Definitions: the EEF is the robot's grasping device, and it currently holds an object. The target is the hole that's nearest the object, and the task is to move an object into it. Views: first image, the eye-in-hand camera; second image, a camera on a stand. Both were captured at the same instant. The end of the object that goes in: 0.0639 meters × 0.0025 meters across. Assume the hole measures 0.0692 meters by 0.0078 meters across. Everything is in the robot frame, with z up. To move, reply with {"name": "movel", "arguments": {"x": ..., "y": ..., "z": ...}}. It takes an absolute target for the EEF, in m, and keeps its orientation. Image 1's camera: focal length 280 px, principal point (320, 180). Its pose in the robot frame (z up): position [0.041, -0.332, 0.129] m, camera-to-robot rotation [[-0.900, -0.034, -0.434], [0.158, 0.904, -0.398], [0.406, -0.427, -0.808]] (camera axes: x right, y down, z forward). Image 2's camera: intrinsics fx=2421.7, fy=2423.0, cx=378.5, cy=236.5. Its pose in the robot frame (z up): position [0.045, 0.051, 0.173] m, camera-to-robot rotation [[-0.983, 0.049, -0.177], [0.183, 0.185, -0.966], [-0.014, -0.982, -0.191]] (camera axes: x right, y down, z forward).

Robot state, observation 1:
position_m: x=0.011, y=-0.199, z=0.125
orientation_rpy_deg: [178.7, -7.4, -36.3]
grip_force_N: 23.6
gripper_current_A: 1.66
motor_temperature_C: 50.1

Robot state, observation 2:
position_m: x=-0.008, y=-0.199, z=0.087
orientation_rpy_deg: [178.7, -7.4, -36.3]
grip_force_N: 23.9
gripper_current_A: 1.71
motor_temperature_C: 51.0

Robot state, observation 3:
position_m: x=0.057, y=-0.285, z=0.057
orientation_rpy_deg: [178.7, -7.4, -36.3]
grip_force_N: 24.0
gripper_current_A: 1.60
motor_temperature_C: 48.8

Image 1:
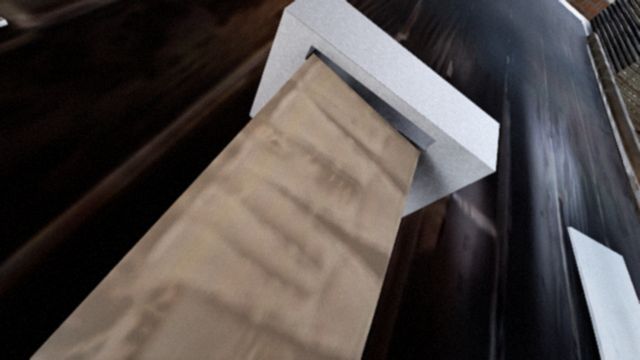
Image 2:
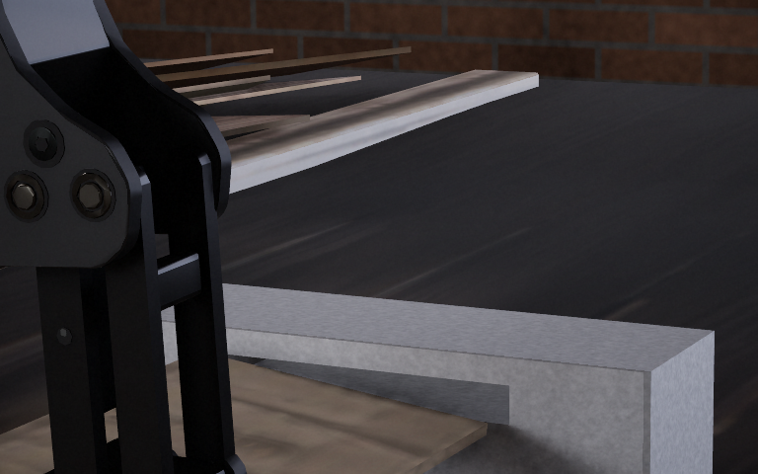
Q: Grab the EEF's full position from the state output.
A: x=0.057, y=-0.285, z=0.057
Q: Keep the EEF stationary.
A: {"name": "movel", "arguments": {"x": 0.057, "y": -0.285, "z": 0.057}}
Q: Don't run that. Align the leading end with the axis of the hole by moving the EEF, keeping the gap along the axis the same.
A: {"name": "movel", "arguments": {"x": 0.057, "y": -0.285, "z": 0.057}}
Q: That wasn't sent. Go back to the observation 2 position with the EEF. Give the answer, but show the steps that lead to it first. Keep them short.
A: Now at x=0.057, y=-0.285, z=0.057
Move by x=-0.065, y=0.086, z=0.030
x: 0.057 - 0.065 = -0.008
y: -0.285 + 0.086 = -0.199
z: 0.057 + 0.030 = 0.087
Answer: {"name": "movel", "arguments": {"x": -0.008, "y": -0.199, "z": 0.087}}
